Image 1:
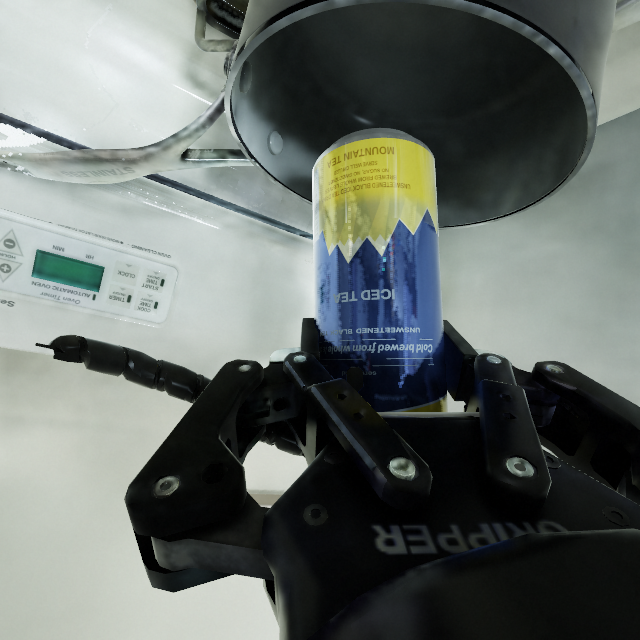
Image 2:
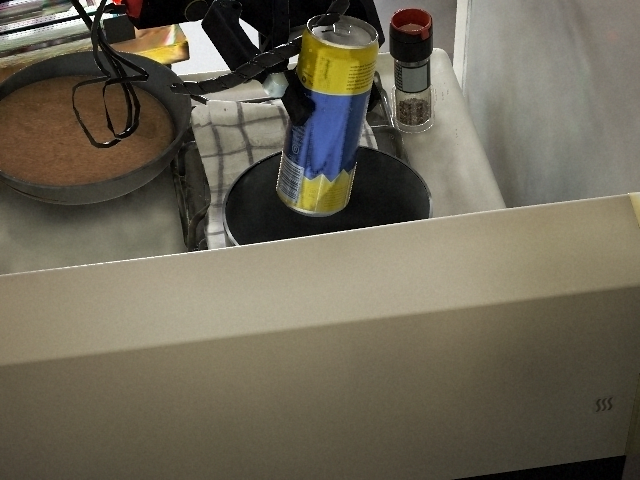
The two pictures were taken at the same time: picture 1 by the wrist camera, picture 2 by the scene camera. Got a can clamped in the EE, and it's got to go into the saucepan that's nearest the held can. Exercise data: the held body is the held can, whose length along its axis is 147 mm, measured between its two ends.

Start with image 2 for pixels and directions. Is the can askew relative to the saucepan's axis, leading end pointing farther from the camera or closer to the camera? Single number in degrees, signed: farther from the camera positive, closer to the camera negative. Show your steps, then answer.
If it were straight, the can would be seen about 49° from end-on
It's seen about 58° from end-on
Its tail end leans 58 - 49 = 9° farther from the camera, so its leading end points closer to the camera
=> -9
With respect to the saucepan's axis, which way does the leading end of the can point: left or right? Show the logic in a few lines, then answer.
Leading end at (311, 201)
50 mm back along its center line: (321, 145)
If it were straight, that would be at (309, 150)
The difference has a component of 11.8 px right
At about 1.32 px/mm, that's 11.8 / 1.32 = 8.9 mm
Its tail end leans asin(8.9 / 50) = 10° that way, so its leading end points left
=> Left
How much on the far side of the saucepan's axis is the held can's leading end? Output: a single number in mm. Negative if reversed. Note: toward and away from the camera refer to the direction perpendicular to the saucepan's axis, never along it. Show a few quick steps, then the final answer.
Image 2: leading end at (311, 201), saucepan at (327, 206)
Image 1: leading end at (371, 159), saucepan at (390, 161)
Let g be the gap along the axis, d the offset away from image 2's camera, and s the offset to the right in image 2
s ≈ -12.3 mm
In image 2 it looks 4.5 mm out along the axis: 0.75 g + 0.66 d + 0.01 s = 4.5
In image 1 it looks 0.3 mm out along the axis: 0.85 g - 0.4 d + 0.33 s = 0.3
Solving: g = 5.5 mm, d = 0.8 mm
=> 0.8
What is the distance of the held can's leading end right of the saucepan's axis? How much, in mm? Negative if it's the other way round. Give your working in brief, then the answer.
Leading end at (311, 201), saucepan at (327, 206)
Gap along the axis ≈ 5.4 mm
Pushed straight in, it lands at (311, 206)
Its miss has a component of 15.7 px left
Scale that way ≈ 1.28 px/mm
Offset = 15.7 / 1.28 = 12.3 mm
=> -12.3
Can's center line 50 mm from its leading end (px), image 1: (374, 260)
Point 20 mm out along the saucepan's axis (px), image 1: (382, 198)
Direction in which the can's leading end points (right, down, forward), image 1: [-0.01, -0.99, 0.11]
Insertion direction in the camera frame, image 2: [0.02, 0.74, 0.67]
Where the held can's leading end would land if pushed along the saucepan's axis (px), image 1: (373, 148)
